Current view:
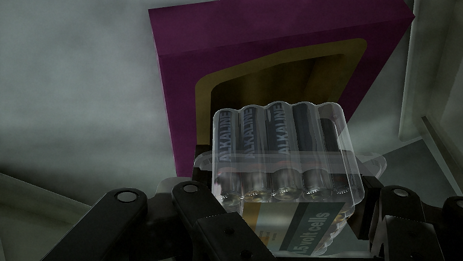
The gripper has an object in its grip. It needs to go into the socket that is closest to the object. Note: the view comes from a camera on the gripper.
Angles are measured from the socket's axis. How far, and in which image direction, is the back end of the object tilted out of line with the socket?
11.7° to the left

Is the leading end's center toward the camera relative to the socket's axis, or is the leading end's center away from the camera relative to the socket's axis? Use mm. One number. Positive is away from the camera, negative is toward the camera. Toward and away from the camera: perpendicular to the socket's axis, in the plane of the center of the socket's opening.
7

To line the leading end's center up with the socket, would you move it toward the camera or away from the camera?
Toward

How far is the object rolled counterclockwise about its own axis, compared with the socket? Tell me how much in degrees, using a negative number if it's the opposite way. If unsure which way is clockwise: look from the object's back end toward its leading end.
0.4

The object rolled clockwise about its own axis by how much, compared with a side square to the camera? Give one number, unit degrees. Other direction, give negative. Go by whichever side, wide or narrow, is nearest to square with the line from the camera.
10.2

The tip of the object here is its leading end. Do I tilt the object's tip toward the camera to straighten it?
Yes.

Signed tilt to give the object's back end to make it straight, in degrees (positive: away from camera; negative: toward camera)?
+11.4°

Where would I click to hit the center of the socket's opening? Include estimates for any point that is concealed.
[270, 112]

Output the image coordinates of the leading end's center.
[270, 145]

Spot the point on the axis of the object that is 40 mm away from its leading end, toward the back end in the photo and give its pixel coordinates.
[277, 223]

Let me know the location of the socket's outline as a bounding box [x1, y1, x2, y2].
[209, 55, 346, 155]

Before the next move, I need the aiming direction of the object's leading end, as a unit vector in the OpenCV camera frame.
[-0.01, -0.79, 0.61]

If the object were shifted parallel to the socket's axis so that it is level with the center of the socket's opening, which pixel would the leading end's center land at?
[261, 122]
